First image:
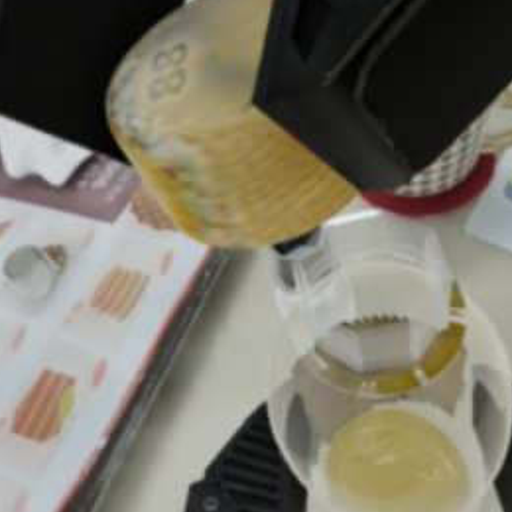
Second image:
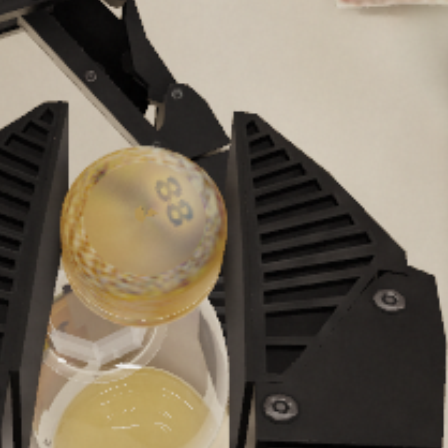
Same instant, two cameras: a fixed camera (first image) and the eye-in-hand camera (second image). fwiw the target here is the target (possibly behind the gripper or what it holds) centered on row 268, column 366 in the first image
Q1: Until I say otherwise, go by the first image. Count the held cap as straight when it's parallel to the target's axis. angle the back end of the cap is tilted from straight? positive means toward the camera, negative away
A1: -2.5°
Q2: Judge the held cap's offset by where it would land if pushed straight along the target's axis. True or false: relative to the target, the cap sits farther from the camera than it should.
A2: True
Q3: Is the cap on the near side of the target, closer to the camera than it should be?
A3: No
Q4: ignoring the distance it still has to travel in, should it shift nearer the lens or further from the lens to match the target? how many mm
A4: nearer the lens, 5.7 mm
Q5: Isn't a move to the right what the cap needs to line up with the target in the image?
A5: Yes
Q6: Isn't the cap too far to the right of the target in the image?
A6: No
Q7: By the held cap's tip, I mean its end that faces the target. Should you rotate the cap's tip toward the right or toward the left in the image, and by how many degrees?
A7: Toward the left, 4.3°
